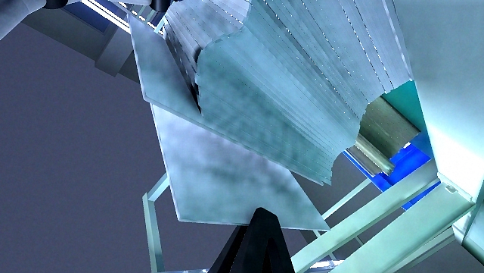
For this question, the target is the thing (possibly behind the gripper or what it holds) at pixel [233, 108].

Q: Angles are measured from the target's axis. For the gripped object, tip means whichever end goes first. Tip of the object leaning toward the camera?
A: Yes

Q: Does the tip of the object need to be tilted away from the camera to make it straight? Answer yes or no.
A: yes

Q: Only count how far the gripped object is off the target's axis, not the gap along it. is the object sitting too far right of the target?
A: yes

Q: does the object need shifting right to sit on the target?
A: no

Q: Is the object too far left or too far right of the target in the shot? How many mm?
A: Right, 35 mm
